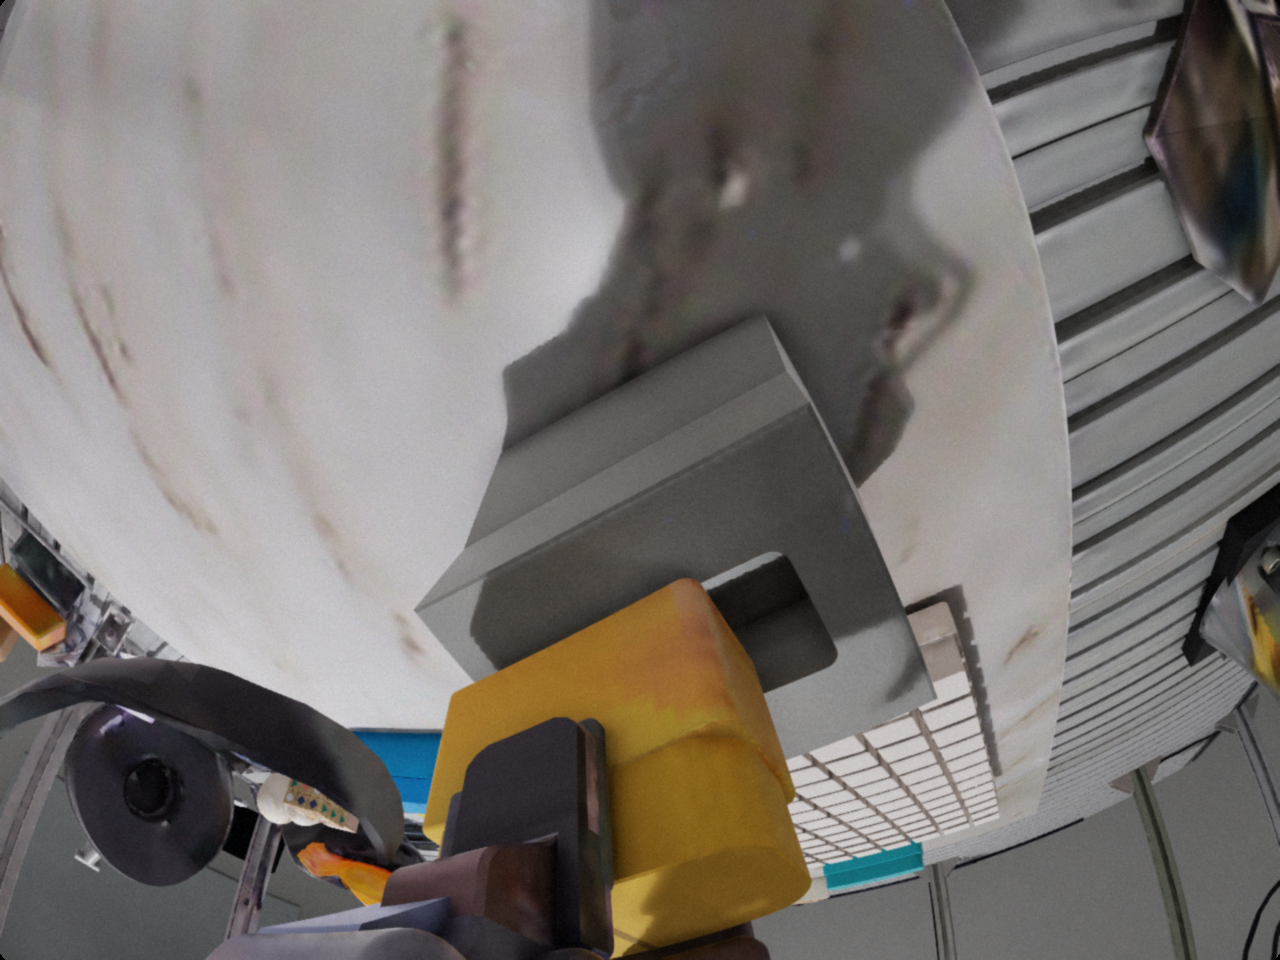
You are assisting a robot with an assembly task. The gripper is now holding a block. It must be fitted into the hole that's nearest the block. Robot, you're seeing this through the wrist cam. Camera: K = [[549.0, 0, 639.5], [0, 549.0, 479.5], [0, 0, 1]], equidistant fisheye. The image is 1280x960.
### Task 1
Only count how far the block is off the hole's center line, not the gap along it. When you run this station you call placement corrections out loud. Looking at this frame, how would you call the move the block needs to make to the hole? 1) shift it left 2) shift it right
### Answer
2

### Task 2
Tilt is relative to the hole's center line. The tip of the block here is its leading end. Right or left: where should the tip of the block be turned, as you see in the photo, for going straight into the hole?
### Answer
right

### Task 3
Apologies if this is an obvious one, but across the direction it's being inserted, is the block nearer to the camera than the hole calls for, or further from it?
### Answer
further

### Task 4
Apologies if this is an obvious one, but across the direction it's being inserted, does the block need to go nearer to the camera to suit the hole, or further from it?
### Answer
nearer
